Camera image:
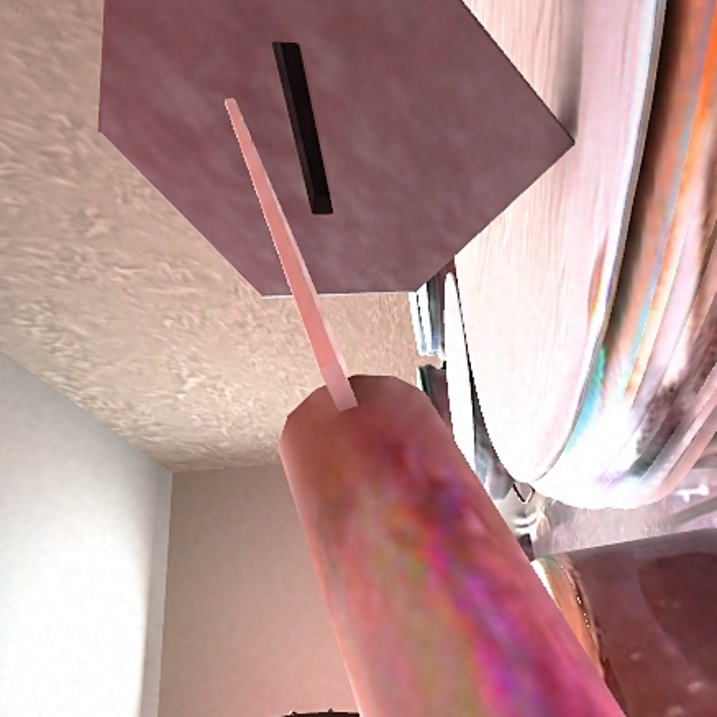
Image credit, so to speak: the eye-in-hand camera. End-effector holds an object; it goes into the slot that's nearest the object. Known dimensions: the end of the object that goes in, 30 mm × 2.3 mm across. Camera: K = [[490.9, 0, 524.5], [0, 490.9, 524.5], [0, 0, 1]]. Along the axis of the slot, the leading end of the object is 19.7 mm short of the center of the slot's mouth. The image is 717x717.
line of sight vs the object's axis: 17 deg
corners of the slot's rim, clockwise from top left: (271, 41), (298, 42), (333, 214), (311, 214)

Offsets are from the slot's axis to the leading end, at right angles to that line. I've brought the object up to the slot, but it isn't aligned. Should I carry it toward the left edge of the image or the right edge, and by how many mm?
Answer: The right edge, 8.8 mm

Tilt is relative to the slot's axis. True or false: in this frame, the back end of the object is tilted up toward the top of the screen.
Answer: False

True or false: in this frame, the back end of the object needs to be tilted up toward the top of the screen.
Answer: True
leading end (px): (266, 184)
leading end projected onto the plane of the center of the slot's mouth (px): (274, 159)

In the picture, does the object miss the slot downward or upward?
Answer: It misses downward in the picture.

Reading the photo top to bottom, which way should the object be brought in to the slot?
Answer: Toward the top
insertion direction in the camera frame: [-0.22, -0.75, 0.62]

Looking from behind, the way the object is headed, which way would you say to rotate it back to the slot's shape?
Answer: Clockwise.

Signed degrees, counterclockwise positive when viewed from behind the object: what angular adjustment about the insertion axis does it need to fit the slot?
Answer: -9

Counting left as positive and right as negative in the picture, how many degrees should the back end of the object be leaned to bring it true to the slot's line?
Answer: 13°

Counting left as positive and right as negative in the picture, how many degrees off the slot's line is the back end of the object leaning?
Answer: -13°
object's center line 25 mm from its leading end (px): (286, 230)
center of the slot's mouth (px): (306, 137)
